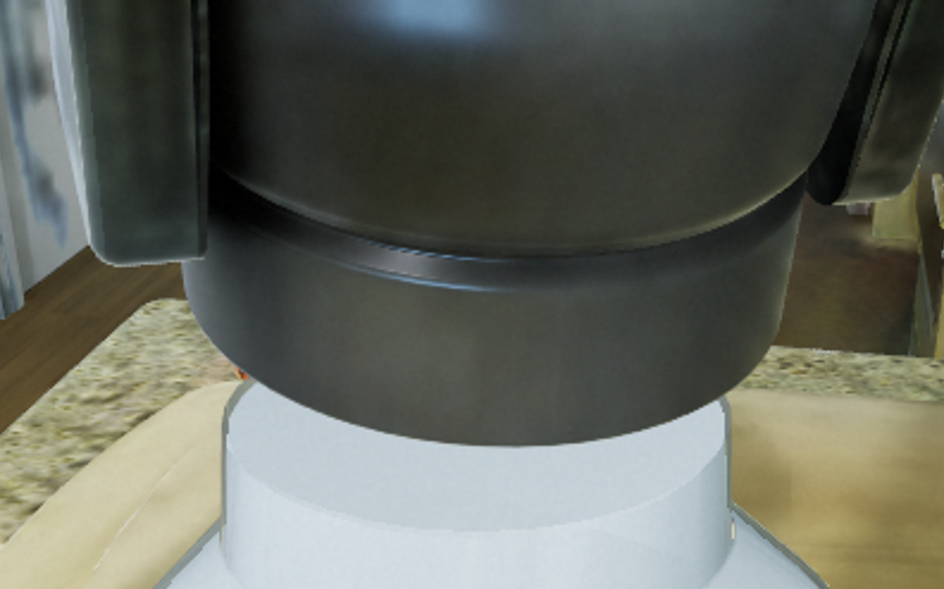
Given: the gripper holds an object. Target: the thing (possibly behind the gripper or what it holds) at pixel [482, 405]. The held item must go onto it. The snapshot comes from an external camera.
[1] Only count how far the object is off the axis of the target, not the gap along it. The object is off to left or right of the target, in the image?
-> Right

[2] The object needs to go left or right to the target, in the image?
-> Left

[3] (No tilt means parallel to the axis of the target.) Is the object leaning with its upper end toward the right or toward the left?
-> Its upper end is leaning toward the right.

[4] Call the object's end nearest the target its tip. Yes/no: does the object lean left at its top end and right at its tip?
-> no

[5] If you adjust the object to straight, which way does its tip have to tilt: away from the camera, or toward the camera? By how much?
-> Toward the camera, 9 degrees

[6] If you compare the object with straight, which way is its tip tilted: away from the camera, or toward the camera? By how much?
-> Away from the camera, 9 degrees
